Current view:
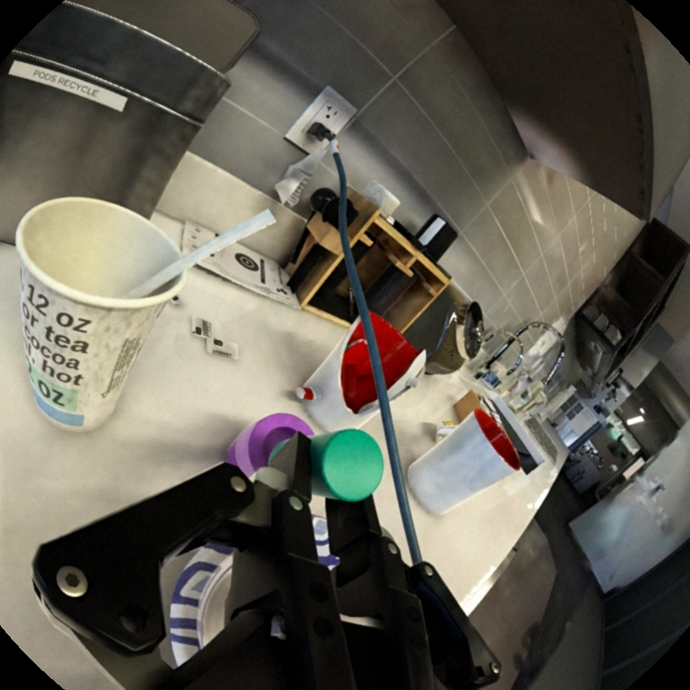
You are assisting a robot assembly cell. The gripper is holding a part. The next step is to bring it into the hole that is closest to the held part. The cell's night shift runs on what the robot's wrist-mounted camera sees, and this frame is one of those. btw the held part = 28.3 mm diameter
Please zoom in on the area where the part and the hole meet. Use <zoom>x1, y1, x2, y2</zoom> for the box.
<zoom>240, 400, 410, 570</zoom>
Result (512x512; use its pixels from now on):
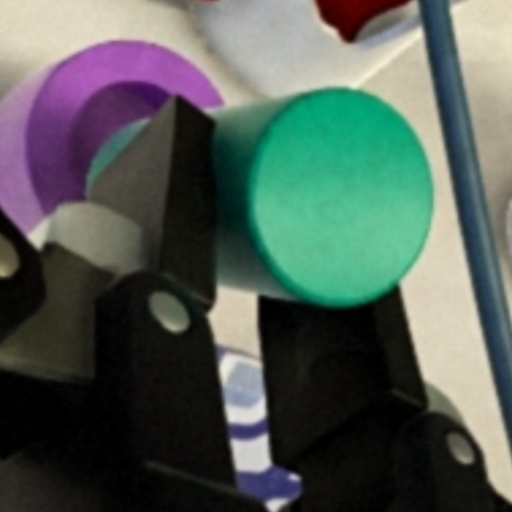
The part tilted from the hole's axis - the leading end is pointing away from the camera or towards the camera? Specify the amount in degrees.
Towards, 0.2°
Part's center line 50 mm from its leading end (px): (303, 197)
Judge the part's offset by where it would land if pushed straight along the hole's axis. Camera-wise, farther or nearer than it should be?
Nearer
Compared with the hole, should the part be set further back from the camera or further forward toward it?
Further back
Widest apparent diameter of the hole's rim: 144 px
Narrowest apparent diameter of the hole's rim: 133 px
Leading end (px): (159, 195)
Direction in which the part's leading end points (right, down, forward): [-0.53, 0.33, 0.78]
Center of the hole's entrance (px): (136, 151)
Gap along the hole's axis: 21 mm
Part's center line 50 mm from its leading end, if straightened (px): (301, 188)
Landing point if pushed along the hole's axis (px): (118, 195)
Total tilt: 1.5°
